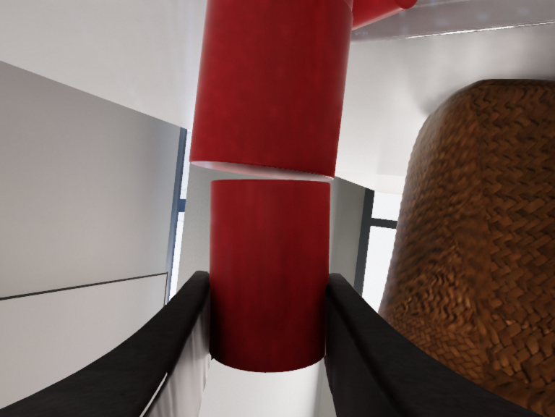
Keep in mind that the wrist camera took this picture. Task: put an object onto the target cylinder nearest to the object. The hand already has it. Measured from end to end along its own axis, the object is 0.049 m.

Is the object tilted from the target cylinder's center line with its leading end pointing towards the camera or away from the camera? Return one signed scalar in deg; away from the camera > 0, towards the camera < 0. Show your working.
If it were straight, the object would be seen about 87° from end-on
It's seen about 88° from end-on
Its tail end leans 88 - 87 = 1° away from the camera, so its leading end points towards the camera
Answer: -1

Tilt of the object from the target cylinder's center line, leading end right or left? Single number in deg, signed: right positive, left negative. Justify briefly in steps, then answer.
Leading end at [270, 182]
30 mm back along its center line: [268, 283]
If it were straight, that would be at [258, 283]
The difference has a component of 10.3 px right
At about 3.38 px/mm, that's 10.3 / 3.38 = 3.0 mm
Its tail end leans asin(3.0 / 30) = 6° that way, so its leading end points left
Answer: -6

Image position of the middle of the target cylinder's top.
[262, 172]

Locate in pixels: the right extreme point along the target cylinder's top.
[333, 180]

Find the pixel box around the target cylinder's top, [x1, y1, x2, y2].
[188, 160, 334, 181]

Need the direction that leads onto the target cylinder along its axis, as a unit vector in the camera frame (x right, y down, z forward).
[0.12, -0.99, -0.02]

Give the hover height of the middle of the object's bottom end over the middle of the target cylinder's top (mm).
3.1 mm

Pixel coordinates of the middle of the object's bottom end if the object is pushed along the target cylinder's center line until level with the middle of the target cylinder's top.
[271, 171]
